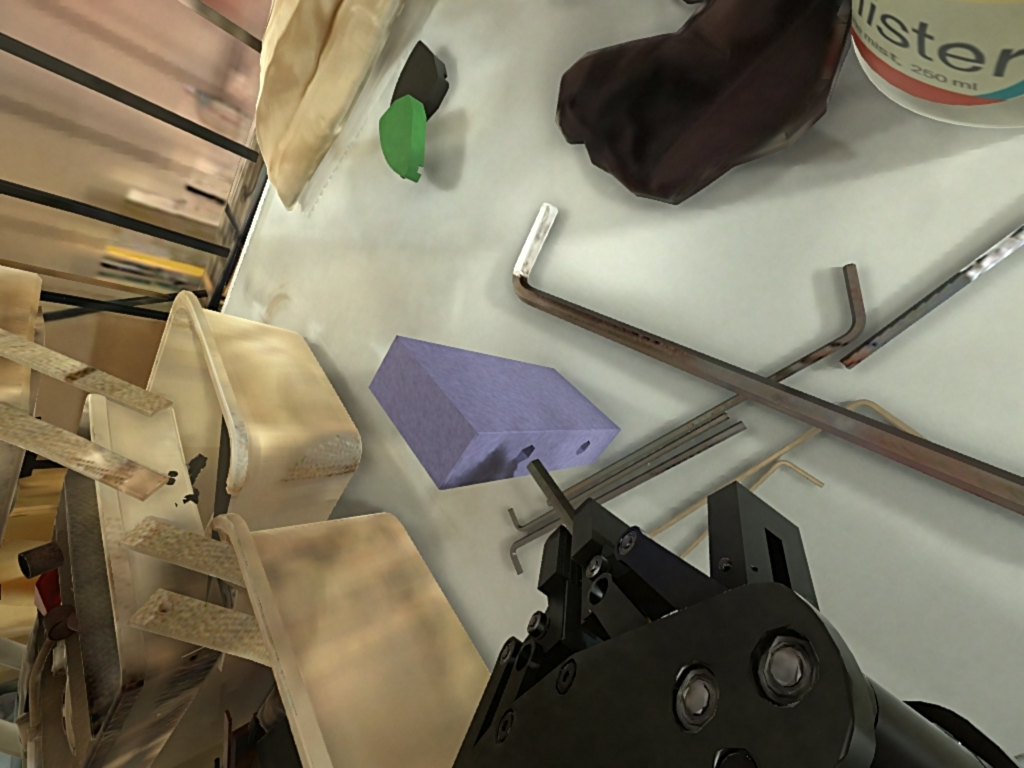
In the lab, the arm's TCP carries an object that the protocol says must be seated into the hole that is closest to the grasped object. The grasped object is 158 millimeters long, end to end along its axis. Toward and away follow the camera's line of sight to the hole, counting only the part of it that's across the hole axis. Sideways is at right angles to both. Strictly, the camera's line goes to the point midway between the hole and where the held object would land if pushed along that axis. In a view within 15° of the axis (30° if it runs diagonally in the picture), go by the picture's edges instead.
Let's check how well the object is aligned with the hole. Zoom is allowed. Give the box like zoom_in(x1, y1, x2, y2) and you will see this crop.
zoom_in(470, 400, 590, 520)
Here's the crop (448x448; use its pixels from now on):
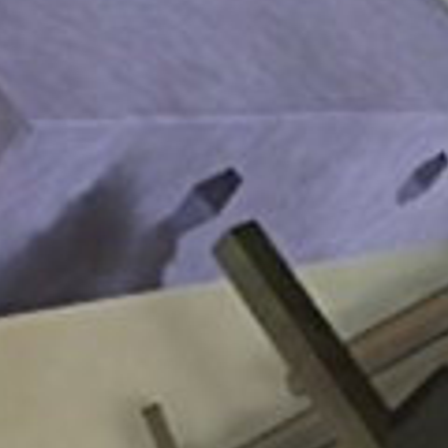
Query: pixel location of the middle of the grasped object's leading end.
(234, 237)
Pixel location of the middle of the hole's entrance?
(206, 201)
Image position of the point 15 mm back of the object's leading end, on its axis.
(339, 389)
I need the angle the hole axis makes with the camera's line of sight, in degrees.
68 deg
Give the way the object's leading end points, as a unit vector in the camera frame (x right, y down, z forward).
[-0.50, -0.65, 0.57]
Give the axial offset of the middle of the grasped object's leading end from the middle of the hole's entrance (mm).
6.4 mm
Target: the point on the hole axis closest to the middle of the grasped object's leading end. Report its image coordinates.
(253, 254)
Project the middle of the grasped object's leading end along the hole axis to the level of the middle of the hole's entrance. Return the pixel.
(185, 182)
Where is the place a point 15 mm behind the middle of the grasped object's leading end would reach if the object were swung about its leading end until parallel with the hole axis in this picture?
(359, 378)
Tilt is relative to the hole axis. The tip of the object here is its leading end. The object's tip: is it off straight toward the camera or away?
Away, by 4°.
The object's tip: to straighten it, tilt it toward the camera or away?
Toward, by 4°.
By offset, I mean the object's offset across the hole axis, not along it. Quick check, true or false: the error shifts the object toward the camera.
True
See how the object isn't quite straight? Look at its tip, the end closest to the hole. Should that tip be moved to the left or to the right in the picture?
Left
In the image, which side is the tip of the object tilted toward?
Right
